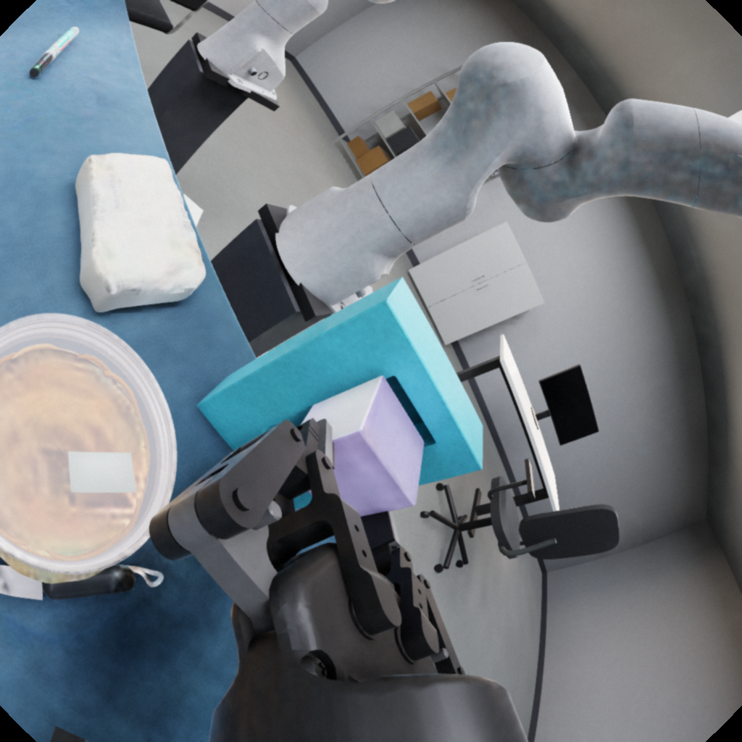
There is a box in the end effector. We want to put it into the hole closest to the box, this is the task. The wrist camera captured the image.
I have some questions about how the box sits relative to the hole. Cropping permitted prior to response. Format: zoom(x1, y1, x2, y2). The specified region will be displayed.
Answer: zoom(280, 300, 540, 560)
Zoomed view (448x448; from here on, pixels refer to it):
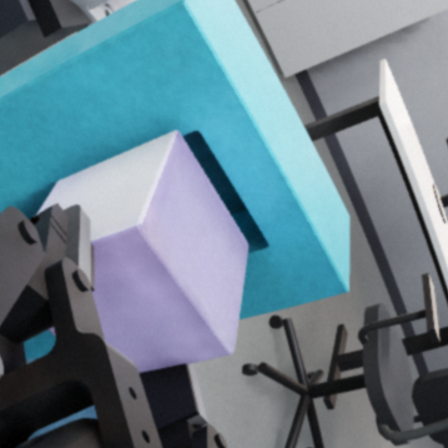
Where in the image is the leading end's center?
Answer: (152, 212)
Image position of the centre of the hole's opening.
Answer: (172, 213)
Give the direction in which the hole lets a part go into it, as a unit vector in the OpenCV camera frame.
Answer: [0.25, -0.49, 0.83]
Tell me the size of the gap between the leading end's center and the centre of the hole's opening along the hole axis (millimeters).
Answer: 2.4 mm
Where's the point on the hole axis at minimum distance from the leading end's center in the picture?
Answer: (170, 217)
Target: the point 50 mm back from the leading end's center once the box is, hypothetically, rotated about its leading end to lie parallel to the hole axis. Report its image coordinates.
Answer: (107, 317)
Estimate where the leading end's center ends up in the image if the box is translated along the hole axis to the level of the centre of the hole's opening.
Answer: (154, 207)
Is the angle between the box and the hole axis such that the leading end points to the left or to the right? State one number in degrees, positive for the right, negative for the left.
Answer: -2
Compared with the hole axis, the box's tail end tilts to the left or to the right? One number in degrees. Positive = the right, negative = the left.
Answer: 2
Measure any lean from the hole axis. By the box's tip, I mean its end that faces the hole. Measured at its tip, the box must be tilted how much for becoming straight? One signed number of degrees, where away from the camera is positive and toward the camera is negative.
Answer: -2°
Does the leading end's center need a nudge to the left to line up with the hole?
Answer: No
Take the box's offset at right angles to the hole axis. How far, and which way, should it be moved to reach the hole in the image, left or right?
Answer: 6.5 mm right
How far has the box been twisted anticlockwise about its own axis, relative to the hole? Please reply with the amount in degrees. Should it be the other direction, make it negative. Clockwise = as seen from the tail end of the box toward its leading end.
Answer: 0
